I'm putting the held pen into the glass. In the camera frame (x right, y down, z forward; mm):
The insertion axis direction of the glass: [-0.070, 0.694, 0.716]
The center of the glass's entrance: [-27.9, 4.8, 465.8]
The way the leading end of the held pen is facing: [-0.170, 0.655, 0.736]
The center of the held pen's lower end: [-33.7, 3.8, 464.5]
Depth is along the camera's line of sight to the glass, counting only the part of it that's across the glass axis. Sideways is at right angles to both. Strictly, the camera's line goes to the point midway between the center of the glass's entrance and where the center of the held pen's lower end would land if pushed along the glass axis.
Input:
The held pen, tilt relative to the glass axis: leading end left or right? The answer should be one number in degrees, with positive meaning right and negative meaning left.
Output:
-6
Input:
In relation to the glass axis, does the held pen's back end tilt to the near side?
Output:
yes
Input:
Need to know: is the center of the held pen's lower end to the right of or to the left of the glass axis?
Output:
left
